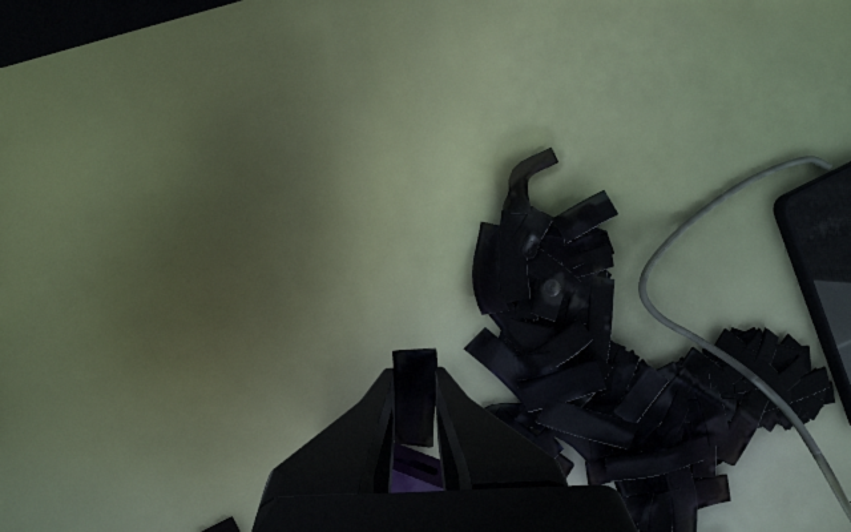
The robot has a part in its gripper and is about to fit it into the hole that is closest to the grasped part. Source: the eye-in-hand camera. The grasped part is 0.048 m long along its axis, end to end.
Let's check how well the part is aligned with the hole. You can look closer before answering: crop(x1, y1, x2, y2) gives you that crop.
crop(320, 330, 510, 520)
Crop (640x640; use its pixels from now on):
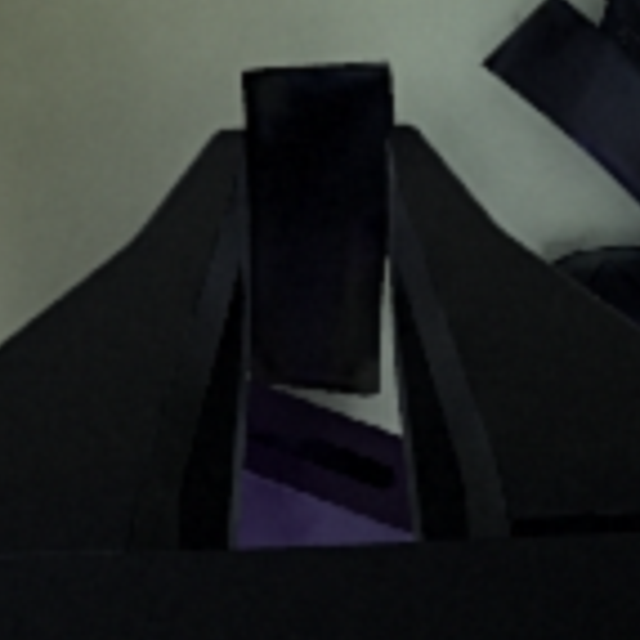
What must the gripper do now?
Tilt the part's tail end 12° right and 9° away from the camera, pivoting on its leading end. Move the part 3.5 mm right and 5.7 mm toward the camera. Then slide it straight in.
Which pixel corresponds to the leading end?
(314, 388)
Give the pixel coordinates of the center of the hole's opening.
(322, 453)
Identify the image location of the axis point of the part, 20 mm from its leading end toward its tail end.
(320, 264)
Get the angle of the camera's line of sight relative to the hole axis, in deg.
45
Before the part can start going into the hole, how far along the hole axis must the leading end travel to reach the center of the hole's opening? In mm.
2.9 mm
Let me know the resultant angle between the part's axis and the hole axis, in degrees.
15
